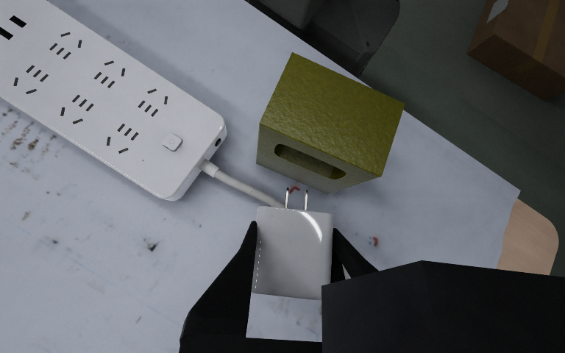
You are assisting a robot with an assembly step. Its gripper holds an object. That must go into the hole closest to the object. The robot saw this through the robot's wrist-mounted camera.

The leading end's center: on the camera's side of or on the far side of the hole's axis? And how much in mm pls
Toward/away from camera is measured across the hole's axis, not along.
Can't tell exactly from this view: somewhere between 11.0 mm to the camera's side and 1.0 mm to the camera's side. I'd look again from closer, or from another side.
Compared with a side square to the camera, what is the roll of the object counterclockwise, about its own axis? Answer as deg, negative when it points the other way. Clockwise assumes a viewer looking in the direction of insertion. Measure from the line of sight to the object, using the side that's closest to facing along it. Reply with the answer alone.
-5
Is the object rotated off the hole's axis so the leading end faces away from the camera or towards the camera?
Away
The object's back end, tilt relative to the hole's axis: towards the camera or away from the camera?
Towards
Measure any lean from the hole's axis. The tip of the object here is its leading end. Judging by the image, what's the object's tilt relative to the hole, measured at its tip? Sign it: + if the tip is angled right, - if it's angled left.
-16°
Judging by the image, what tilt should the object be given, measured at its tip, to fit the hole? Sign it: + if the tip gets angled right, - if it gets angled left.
16°
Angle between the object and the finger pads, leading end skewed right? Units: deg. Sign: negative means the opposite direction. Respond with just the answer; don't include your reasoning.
0
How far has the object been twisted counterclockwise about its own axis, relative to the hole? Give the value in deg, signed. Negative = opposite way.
6
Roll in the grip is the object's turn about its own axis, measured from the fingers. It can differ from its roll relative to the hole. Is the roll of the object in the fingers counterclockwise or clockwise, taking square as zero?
Counterclockwise
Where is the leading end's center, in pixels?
[297, 189]
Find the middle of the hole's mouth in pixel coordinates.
[308, 163]
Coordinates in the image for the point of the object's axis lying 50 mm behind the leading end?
[289, 267]
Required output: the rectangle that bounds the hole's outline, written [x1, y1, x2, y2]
[274, 144, 345, 179]
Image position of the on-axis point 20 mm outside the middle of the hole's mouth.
[298, 188]
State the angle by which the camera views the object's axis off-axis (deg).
76°
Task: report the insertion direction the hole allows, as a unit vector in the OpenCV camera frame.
[0.38, -0.90, 0.21]
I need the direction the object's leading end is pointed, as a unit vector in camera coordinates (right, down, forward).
[0.11, -0.95, 0.29]
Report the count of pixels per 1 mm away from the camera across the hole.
0.4
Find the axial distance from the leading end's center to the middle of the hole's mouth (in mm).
21.2 mm
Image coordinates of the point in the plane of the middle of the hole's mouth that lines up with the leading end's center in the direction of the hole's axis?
[308, 161]
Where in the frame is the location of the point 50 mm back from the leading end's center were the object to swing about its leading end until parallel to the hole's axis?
[268, 261]
